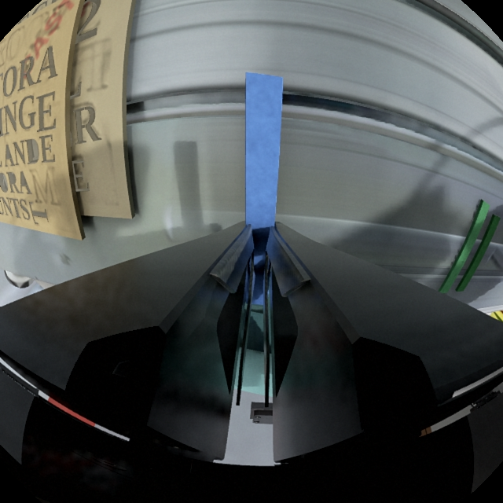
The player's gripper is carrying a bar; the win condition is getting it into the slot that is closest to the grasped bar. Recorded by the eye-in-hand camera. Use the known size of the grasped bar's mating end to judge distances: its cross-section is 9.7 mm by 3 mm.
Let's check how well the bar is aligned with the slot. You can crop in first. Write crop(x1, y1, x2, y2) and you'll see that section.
crop(210, 230, 320, 340)
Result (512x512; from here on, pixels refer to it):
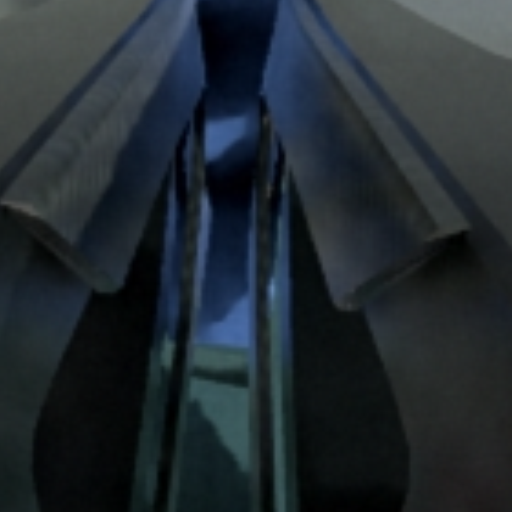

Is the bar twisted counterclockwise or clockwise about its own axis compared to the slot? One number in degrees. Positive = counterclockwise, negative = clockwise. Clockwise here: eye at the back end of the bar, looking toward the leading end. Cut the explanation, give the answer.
11

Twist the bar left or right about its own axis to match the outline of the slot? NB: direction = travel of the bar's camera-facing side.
left

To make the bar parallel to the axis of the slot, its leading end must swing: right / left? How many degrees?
left, 1°

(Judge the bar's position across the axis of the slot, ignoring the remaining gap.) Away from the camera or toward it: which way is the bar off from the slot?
away
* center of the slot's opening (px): [211, 366]
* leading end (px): [218, 334]
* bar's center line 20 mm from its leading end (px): [227, 172]
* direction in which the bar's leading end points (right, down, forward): [-0.02, 0.82, 0.57]
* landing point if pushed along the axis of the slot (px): [217, 349]
